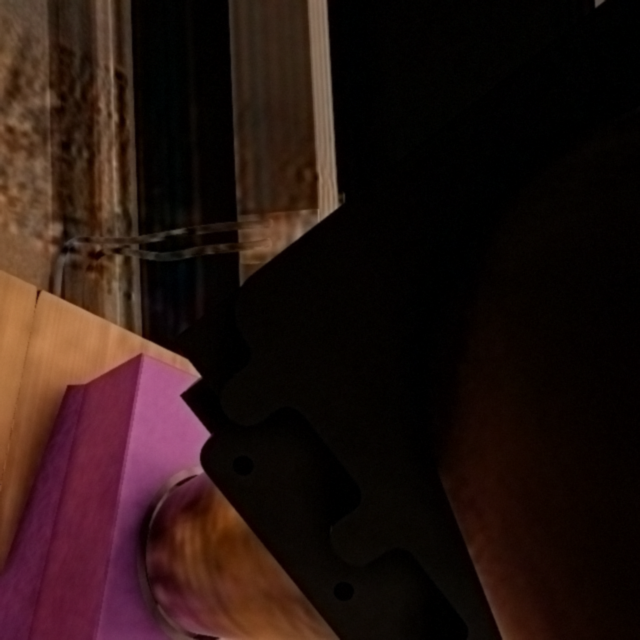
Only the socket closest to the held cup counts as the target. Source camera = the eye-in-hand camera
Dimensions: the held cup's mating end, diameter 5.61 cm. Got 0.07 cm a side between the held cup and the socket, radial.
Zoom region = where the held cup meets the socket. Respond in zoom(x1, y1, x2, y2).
zoom(80, 350, 370, 640)
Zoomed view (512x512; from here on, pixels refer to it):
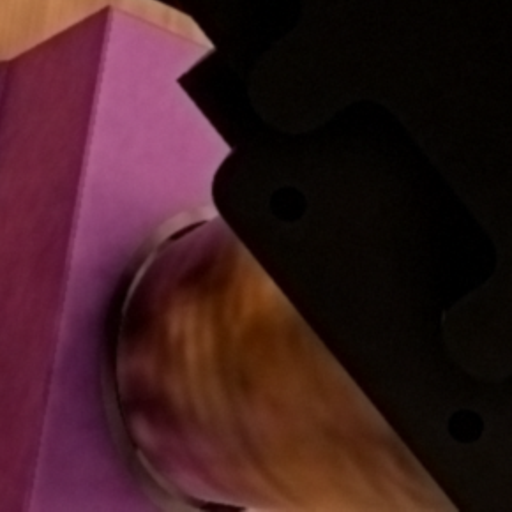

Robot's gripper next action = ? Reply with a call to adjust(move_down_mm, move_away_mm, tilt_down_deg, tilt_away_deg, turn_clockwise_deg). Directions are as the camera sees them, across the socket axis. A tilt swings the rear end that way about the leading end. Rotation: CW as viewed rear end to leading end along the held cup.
adjust(0.1, 7.7, 0, 3, 0)
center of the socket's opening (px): (231, 357)
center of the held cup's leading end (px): (222, 358)
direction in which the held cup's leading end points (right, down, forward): [-0.72, 0.37, 0.58]
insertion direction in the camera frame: [-0.76, 0.36, 0.54]
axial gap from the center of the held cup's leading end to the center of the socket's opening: 0.0063 m
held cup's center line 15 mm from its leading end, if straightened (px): (273, 347)
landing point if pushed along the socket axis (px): (202, 363)
